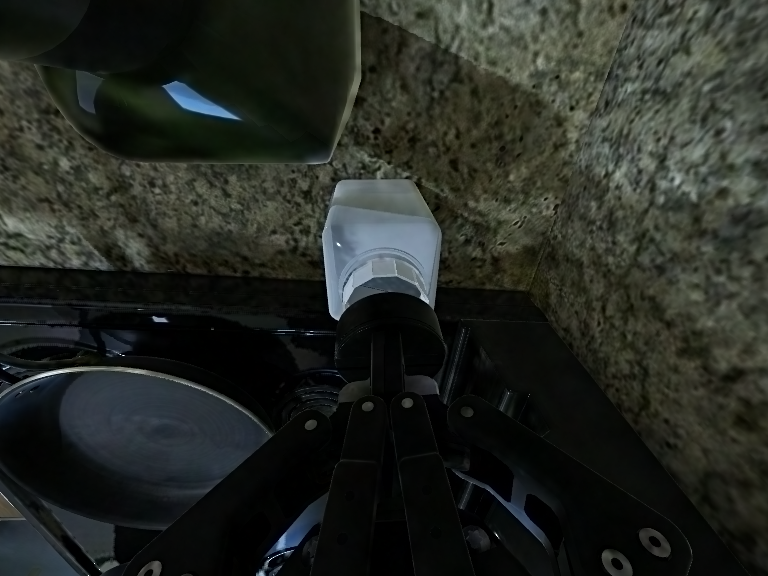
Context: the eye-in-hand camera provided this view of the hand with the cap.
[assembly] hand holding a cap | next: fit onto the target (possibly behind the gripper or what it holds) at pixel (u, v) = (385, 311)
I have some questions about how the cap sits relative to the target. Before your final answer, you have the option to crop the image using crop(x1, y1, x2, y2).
crop(290, 230, 450, 390)
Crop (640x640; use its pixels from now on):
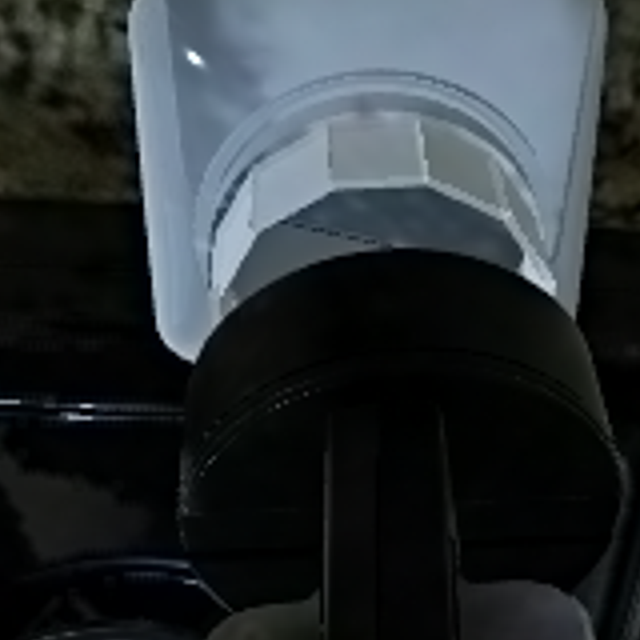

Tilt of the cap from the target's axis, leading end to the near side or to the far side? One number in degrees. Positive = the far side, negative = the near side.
-8

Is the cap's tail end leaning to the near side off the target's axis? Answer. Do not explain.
no

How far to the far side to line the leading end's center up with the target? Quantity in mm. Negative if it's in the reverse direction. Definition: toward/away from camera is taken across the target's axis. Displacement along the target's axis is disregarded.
-5.0

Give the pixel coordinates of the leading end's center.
(390,401)

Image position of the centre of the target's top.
(383,327)

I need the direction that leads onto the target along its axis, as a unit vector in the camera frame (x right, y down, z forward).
[-0.06, -0.52, 0.85]

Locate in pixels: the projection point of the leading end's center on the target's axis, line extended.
(388,372)

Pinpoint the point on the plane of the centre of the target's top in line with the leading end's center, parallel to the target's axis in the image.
(385,355)
